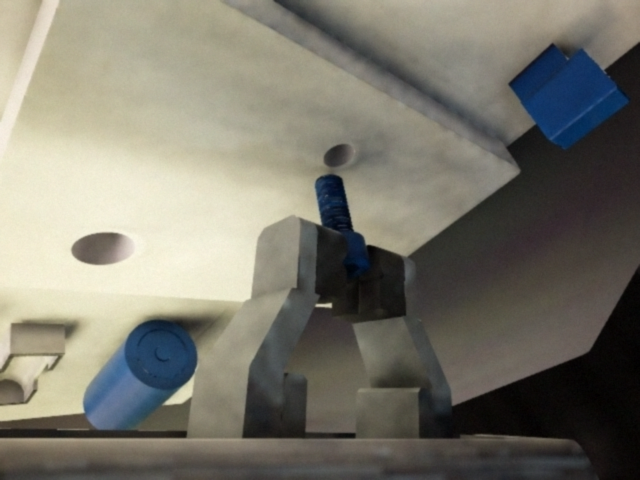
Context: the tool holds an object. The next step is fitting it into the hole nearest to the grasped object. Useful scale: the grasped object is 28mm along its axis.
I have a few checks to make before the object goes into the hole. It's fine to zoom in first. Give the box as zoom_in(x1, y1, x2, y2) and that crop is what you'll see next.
zoom_in(270, 120, 420, 270)
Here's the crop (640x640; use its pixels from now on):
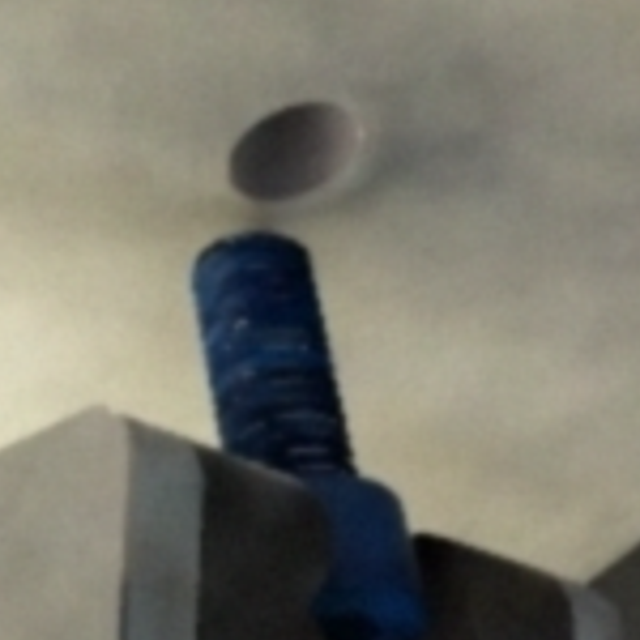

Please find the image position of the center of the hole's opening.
(295, 154)

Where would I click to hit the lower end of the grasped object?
(249, 264)

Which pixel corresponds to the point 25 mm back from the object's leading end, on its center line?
(315, 596)

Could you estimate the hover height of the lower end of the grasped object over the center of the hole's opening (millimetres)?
5.2 mm

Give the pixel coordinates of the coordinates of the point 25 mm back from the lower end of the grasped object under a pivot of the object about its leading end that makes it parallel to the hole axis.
(375, 581)

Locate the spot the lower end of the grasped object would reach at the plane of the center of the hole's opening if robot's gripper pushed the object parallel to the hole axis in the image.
(226, 206)

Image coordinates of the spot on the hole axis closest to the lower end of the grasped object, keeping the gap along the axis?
(320, 212)

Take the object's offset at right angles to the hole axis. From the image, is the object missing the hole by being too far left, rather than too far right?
Yes

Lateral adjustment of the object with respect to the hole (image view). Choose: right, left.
Right

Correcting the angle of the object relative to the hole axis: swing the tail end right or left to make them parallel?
right

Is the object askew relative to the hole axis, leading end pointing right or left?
right

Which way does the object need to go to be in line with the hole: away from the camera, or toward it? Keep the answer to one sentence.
It needs to go toward the camera.
